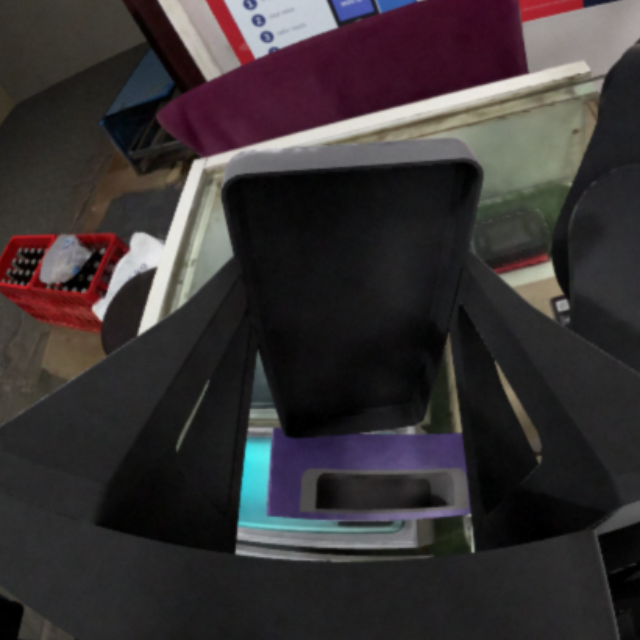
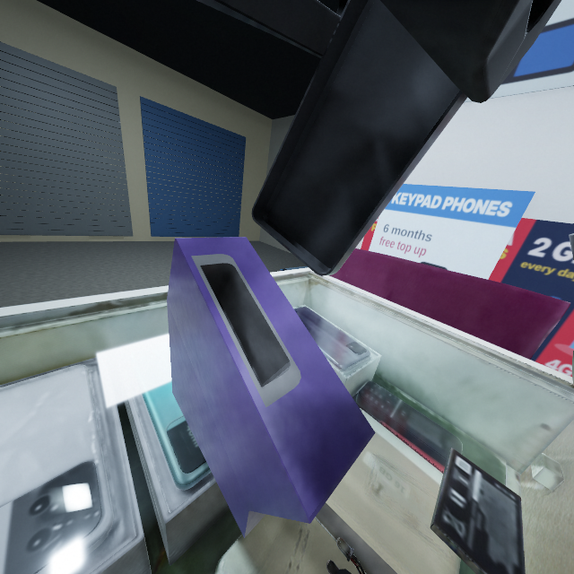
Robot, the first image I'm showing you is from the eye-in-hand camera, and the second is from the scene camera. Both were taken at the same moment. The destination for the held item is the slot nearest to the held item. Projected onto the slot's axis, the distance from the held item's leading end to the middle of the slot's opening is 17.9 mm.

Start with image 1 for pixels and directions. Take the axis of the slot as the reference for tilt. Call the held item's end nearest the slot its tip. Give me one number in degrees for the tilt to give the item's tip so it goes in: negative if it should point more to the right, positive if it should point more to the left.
+10°
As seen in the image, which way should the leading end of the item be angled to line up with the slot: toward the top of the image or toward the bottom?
top
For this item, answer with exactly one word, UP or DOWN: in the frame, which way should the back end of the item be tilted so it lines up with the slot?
DOWN
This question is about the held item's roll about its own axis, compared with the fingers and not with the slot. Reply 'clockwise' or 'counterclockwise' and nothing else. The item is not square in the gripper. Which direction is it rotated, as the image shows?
counterclockwise
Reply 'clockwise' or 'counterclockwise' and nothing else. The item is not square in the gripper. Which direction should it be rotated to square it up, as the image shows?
clockwise
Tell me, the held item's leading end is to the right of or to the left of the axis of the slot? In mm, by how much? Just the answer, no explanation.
16.2 mm left
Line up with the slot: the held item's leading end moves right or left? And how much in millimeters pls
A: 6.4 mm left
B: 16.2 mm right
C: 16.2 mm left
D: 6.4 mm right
B
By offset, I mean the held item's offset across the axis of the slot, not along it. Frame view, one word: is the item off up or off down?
up
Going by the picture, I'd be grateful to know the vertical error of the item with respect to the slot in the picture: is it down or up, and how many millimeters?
Up, 24.9 mm
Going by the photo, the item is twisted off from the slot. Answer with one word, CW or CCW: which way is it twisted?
CCW
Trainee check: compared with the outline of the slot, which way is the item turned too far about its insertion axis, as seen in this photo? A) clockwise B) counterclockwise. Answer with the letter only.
B
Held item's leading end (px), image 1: (352, 422)
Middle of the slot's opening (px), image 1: (387, 491)
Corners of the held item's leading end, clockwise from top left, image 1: (288, 416), (413, 403), (418, 425), (289, 438)
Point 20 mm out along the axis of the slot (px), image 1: (401, 488)
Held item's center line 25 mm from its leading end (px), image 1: (353, 391)
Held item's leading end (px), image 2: (288, 246)
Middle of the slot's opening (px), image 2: (244, 313)
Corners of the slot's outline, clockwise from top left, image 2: (199, 265), (231, 262), (293, 367), (261, 387)
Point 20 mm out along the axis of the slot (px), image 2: (263, 280)
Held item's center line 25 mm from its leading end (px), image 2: (320, 191)
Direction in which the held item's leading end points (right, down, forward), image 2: [-0.49, 0.76, 0.42]
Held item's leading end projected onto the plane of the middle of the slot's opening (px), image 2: (272, 273)
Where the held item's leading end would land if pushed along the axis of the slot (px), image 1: (344, 431)
